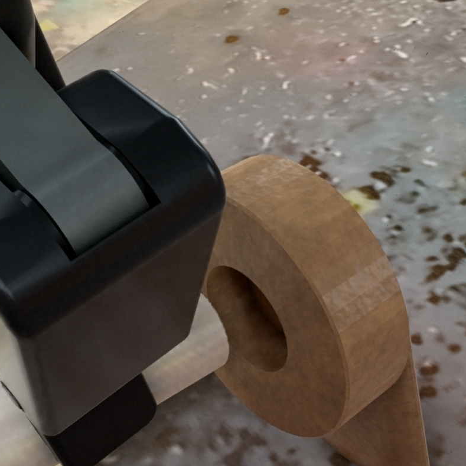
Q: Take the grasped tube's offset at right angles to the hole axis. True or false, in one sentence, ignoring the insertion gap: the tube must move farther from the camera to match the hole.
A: False, it must not move farther from the camera.
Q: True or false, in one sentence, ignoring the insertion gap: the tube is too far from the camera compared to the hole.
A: True, it is too far from the camera.
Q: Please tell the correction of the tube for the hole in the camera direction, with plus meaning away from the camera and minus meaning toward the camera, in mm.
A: -12.1 mm
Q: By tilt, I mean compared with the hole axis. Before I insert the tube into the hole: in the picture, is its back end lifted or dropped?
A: Lifted
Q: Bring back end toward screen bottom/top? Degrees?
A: Toward screen bottom, 2.7°
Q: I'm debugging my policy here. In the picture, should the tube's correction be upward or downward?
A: Downward
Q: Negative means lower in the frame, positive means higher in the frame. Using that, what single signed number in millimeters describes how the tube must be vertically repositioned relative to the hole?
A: -4.8 mm
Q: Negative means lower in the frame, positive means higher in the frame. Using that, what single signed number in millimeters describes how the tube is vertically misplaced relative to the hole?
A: +4.8 mm
